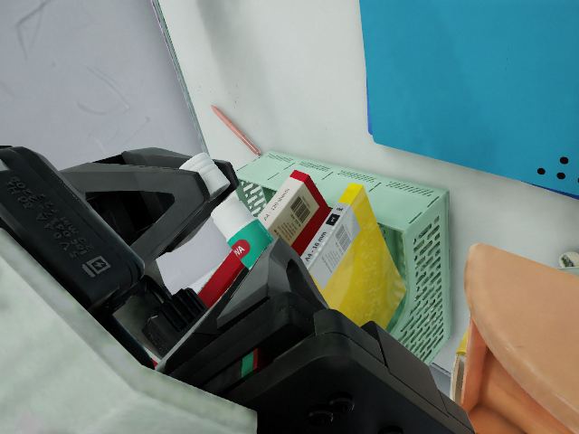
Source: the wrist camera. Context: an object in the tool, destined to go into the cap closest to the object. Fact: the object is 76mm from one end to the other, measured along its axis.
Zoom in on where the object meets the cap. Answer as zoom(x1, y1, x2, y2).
zoom(180, 160, 280, 260)
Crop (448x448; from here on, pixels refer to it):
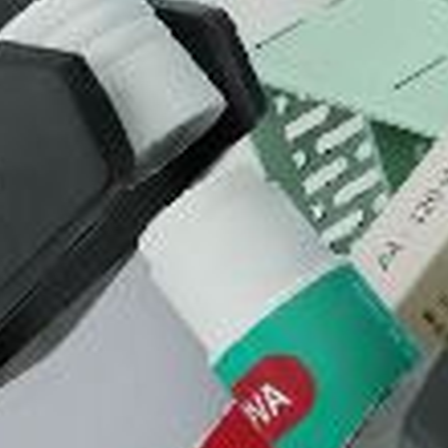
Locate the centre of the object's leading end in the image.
[192, 202]
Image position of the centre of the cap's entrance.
[157, 155]
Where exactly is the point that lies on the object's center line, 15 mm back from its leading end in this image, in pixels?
[275, 307]
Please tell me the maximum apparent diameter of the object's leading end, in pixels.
142 px
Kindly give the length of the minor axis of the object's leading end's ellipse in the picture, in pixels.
28 px
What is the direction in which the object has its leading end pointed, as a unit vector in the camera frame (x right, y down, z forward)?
[-0.62, -0.78, 0.07]
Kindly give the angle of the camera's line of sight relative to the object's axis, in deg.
79 degrees
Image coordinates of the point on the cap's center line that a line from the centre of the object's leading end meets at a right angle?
[197, 205]
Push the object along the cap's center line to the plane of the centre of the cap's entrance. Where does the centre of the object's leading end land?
[151, 151]
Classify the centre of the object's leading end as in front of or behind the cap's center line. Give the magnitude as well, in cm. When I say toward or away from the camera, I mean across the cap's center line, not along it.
Hard to tell from this view: somewhere between 1.40 cm in front and 0.00 cm. A closer look or another angle would help.
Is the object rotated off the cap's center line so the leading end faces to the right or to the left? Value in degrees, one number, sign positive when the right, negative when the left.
0
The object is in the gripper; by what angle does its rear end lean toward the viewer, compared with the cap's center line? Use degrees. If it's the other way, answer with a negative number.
5
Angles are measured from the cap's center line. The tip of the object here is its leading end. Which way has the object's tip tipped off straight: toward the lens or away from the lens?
Away from the lens, by 5°.
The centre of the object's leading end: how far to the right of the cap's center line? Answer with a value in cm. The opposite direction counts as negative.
-0.02
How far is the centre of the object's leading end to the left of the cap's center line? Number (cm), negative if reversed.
0.02
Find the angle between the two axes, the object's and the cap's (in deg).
5 degrees
